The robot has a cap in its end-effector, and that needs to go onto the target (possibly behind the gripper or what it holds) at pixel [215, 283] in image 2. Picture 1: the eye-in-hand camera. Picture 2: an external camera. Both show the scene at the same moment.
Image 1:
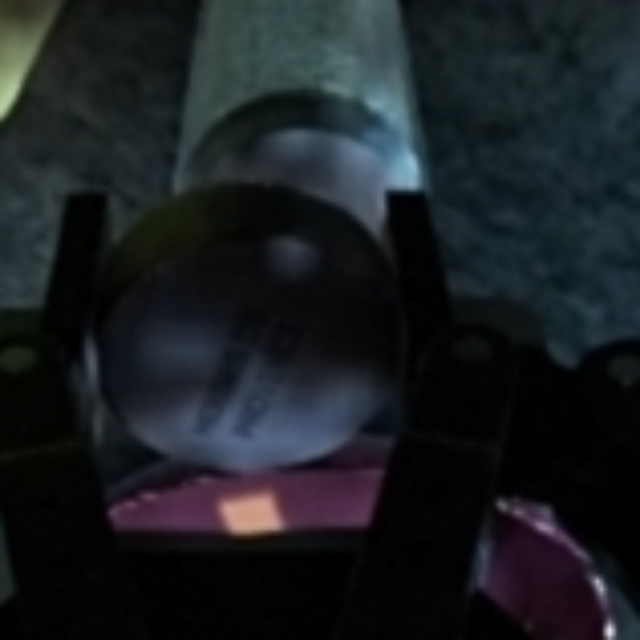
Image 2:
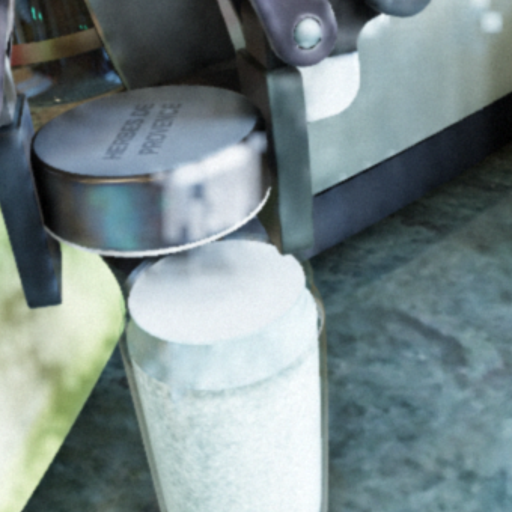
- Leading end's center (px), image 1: (245,303)
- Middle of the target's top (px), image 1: (302,228)
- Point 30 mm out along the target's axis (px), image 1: (302,345)
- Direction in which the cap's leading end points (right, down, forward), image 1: [-0.04, -0.55, 0.83]
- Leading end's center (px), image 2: (154,194)
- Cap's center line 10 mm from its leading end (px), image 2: (147,146)
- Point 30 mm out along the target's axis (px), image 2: (193,152)
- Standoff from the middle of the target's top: 22 mm
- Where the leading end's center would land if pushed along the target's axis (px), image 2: (173,287)
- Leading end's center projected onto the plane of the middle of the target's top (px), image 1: (250,218)

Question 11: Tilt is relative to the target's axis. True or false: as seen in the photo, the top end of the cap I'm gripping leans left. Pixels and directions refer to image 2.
False

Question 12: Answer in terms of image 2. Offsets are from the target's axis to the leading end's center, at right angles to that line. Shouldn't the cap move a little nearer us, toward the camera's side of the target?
Yes

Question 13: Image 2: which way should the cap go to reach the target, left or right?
right

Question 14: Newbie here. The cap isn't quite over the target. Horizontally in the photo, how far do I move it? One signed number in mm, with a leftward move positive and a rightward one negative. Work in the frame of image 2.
-9 mm
